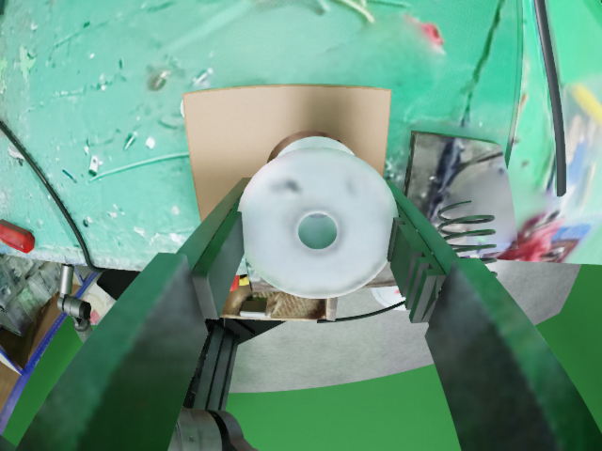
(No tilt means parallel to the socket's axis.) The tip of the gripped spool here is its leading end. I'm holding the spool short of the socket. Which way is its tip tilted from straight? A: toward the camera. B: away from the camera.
B
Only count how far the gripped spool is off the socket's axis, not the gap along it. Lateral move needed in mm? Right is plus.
-2.4 mm
